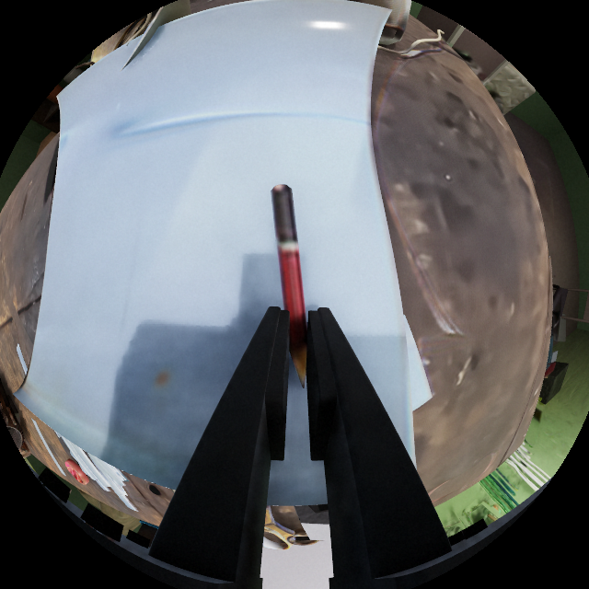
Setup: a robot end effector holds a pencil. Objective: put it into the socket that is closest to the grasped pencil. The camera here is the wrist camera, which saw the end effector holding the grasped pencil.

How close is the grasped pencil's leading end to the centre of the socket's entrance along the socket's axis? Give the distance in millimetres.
78 mm
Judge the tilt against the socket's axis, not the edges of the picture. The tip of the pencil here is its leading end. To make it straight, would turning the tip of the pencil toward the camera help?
Yes
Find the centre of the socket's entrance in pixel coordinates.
[321, 503]
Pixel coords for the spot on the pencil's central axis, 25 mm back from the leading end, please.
[296, 324]
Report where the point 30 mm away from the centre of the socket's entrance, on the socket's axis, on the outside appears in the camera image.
[311, 474]
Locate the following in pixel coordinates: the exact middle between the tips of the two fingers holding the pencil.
[298, 339]
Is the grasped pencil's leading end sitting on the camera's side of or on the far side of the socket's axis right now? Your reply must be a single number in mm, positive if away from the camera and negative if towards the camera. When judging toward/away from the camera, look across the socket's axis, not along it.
2
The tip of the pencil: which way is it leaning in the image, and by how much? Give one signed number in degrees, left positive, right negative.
5.9°
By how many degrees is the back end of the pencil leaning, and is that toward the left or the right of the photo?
5.9°, toward the right.
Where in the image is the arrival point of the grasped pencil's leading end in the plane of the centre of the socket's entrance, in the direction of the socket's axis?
[331, 497]
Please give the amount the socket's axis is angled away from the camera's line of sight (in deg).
31.4
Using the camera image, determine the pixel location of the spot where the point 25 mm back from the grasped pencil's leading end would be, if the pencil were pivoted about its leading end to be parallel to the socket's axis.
[288, 324]
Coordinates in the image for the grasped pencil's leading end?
[303, 388]
